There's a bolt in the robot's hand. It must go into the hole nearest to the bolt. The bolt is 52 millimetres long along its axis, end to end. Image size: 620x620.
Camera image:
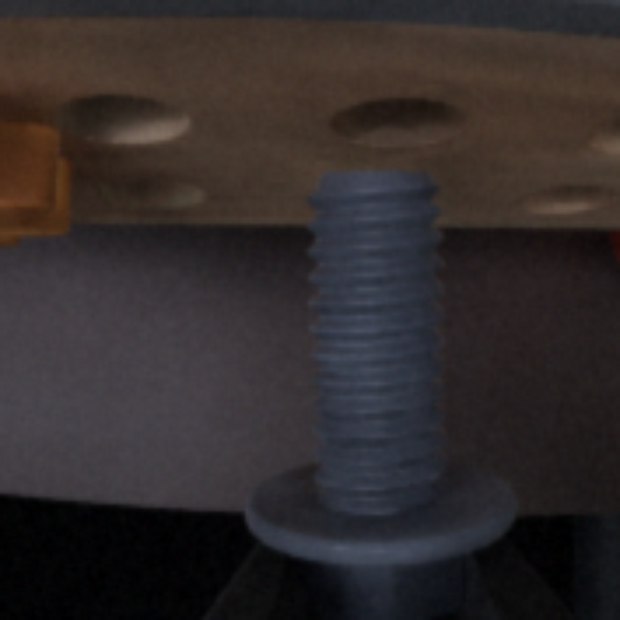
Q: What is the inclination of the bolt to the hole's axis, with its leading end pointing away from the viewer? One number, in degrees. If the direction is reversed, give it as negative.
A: -15
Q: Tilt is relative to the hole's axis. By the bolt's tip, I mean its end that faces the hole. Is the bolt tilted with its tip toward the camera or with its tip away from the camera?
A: It's tilted 15° with its tip toward the camera.
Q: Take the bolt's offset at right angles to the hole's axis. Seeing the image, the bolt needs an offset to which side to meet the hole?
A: The right
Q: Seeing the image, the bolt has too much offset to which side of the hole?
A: The left
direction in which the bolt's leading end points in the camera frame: [-0.02, -1.00, -0.03]
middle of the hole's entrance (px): [398, 123]
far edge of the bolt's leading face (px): [378, 175]
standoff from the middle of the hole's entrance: 8 mm
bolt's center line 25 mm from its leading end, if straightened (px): [383, 389]
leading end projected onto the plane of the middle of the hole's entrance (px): [376, 105]
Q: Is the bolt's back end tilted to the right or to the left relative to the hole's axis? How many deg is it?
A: 0°
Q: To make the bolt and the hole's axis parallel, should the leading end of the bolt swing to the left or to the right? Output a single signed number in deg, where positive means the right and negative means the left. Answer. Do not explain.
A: 0
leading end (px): [377, 172]
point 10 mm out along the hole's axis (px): [400, 200]
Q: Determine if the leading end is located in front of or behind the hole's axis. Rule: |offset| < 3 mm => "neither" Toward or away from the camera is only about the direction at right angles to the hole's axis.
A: in front
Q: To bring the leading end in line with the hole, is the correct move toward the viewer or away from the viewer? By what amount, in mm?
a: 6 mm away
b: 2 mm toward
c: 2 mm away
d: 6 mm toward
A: a
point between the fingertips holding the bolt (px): [380, 551]
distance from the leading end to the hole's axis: 7 mm
